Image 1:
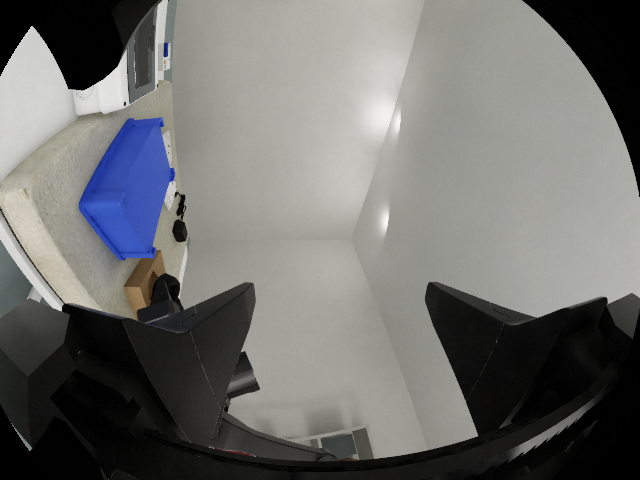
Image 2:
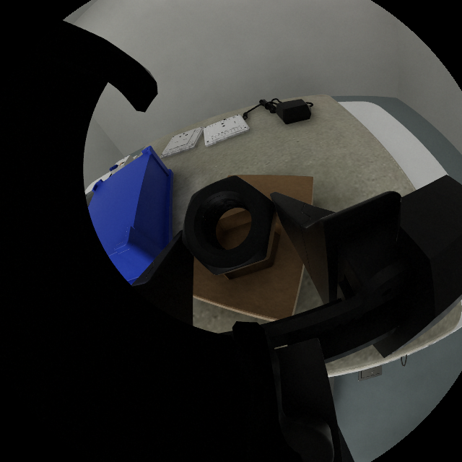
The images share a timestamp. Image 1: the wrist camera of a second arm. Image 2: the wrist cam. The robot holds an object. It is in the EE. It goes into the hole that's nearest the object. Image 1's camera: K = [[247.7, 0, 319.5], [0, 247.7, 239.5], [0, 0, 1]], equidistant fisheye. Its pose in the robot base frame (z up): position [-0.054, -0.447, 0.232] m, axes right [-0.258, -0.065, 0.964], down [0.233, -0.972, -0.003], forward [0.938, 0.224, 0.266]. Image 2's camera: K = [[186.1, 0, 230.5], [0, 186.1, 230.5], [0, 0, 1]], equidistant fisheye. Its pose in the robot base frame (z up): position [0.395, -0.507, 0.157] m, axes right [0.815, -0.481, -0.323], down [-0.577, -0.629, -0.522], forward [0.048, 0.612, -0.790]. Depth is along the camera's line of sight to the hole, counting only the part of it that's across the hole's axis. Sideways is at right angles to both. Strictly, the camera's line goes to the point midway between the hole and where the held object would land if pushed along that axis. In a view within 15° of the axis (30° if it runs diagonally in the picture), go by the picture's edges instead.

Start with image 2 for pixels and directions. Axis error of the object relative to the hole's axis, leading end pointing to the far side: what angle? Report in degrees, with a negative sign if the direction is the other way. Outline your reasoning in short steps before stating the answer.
Leading end at x=236, y=230
20 mm back along its center line: x=228, y=225
If it were straight, that would be at x=227, y=213
The difference has a component of 8.9 px to the near side
At about 1.2 px/mm, that's 8.9 / 1.2 = 7.4 mm
Its tail end leans asin(7.4 / 20) = 22° that way, so its leading end points to the far side
Answer: 22
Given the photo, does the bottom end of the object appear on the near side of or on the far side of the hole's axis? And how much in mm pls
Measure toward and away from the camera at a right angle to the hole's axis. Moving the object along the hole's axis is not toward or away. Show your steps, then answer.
Image 2: leading end at x=236, y=230, hole at x=242, y=240
Image 1: leading end at x=160, y=287, hole at x=154, y=288
Let g be the gap along the axis, d the offset away from image 2's camera, and s the offset to the right in image 2
s ≈ 0.4 mm
In image 2 it looks 8.3 mm out along the axis: 0.55 g + 0.83 d = 8.3
In image 1 it looks 12.6 mm out along the axis: 0.92 g + 0.06 d + 0.39 s = 12.6
Solving: g = 13.5 mm, d = 1.1 mm
Answer: 1.1 mm to the far side
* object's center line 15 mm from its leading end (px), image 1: x=166, y=290
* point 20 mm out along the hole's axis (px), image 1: x=163, y=288
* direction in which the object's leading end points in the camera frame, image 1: [-0.96, -0.29, 0.02]
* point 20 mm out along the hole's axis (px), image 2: x=234, y=226
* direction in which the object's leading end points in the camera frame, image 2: [0.29, 0.15, 0.95]
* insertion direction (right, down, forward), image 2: [0.32, 0.52, 0.79]
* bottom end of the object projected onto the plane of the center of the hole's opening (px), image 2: x=242, y=239
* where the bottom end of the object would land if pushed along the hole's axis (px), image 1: x=154, y=287
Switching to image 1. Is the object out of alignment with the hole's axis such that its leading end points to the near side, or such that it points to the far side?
far side
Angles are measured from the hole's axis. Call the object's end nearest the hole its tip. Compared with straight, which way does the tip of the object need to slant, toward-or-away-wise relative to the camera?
Toward the camera
